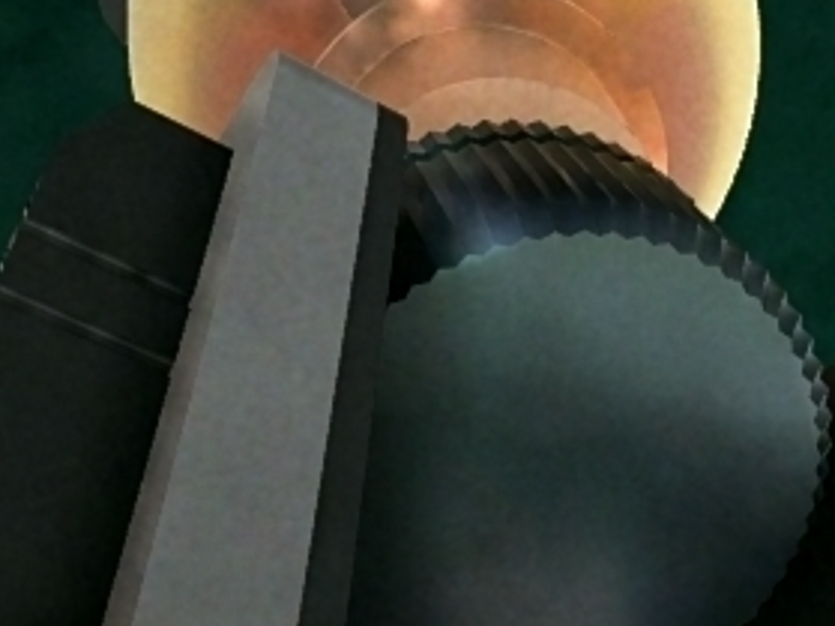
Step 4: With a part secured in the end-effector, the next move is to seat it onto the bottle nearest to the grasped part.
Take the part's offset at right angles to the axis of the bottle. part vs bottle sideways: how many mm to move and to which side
2 mm, right
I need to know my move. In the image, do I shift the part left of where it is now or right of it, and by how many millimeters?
Right of it, 2 mm
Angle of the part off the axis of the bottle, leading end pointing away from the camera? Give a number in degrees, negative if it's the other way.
3
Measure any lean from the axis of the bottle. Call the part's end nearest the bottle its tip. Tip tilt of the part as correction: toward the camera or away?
As correction, the tip should be tilted 3° toward the camera.
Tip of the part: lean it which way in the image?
Right
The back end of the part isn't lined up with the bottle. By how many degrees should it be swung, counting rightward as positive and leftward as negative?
-6°
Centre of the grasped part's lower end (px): [500, 370]
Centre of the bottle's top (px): [499, 253]
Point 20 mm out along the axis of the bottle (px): [534, 378]
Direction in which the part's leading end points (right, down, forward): [-0.22, -0.40, 0.89]
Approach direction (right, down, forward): [-0.13, -0.47, 0.87]
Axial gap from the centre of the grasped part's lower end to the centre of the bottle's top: 1.8 cm
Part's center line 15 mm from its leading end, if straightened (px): [530, 498]
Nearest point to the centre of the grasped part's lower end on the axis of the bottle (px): [529, 362]
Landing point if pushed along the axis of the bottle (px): [474, 260]
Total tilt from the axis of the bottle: 7°
